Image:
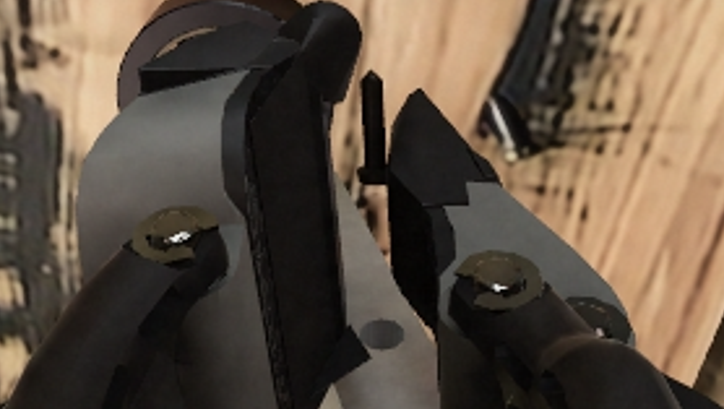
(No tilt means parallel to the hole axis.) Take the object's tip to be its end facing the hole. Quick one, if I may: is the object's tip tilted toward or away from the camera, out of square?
Toward
